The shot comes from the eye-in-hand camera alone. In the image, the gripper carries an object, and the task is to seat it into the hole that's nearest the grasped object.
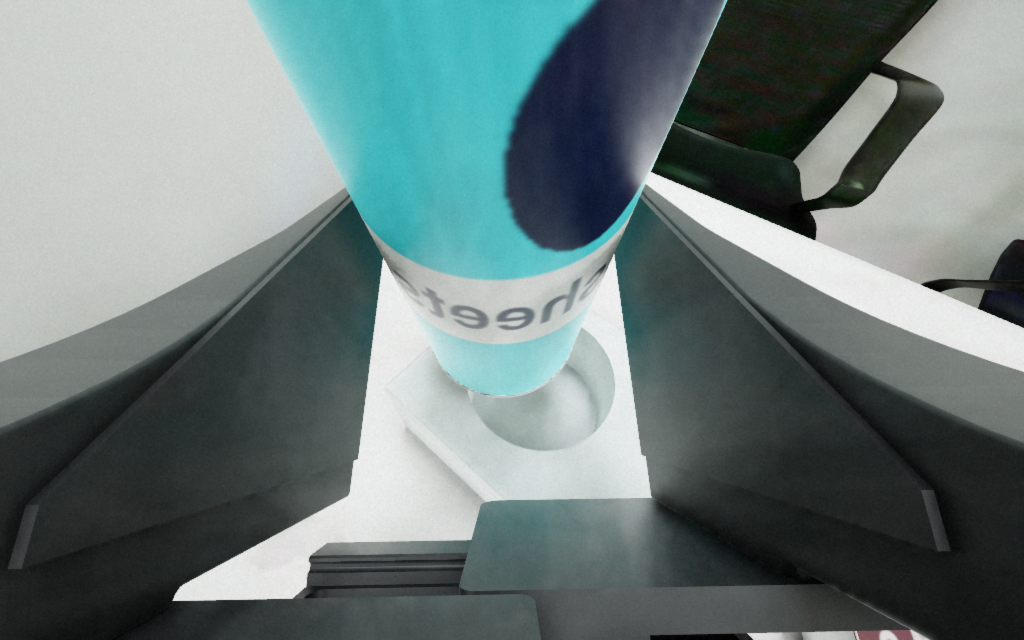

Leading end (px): [502, 325]
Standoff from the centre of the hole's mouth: 10.1 mm
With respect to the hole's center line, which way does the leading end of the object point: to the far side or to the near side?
Far side
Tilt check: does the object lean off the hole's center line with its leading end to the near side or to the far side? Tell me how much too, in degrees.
10 deg to the far side
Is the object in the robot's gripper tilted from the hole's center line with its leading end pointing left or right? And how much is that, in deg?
0 deg
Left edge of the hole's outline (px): [467, 367]
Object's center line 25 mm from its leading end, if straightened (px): [503, 291]
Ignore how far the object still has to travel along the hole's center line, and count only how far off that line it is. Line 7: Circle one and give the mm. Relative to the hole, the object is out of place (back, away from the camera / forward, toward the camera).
Back, away from the camera, 16.8 mm
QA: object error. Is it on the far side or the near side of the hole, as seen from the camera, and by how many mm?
Far side, 16.8 mm
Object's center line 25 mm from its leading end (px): [501, 300]
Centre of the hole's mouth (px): [540, 375]
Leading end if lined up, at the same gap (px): [543, 365]
